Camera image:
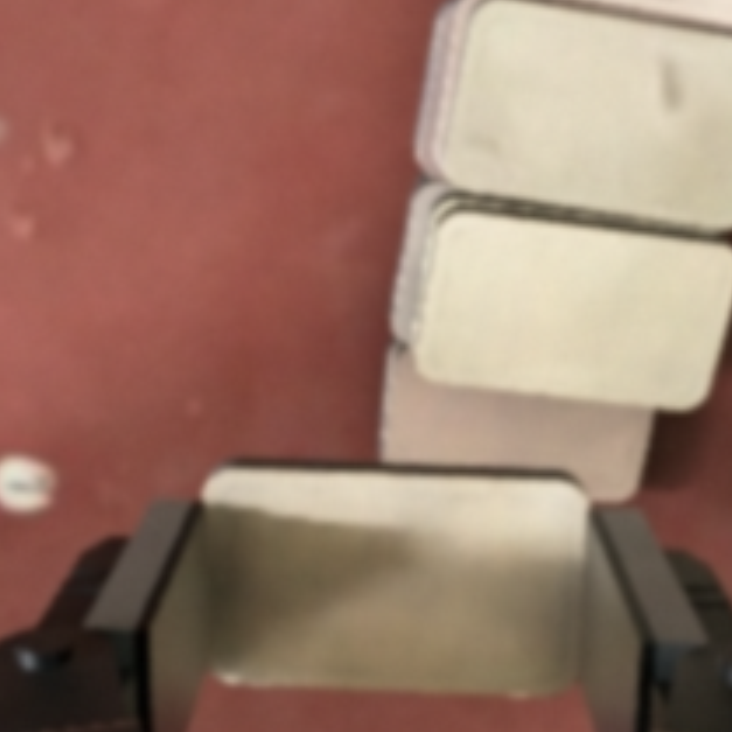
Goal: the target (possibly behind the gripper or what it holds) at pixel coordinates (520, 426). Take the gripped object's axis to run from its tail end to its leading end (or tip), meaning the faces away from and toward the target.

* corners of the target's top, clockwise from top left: [397, 341], [666, 365], [634, 505], [378, 485]
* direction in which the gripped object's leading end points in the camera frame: [0.03, -0.19, 0.98]
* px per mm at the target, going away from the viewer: 4.9
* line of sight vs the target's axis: 30°
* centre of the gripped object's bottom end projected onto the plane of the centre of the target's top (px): [372, 359]
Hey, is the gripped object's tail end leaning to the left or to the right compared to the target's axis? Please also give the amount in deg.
left, 1°
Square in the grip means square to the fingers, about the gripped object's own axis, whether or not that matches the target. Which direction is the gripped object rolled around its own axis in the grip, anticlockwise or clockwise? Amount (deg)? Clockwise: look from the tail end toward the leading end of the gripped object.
clockwise, 1°
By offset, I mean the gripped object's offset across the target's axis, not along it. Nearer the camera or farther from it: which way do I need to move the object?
Farther from it.
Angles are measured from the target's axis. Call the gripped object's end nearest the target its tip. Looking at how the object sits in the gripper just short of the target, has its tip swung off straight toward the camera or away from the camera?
Its tip has swung 11° away from the camera.
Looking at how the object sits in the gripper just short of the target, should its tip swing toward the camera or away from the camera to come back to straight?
Its tip should swing 11° toward the camera.
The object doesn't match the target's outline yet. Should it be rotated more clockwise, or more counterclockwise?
It should be rotated more clockwise.
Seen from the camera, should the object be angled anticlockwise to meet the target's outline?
No
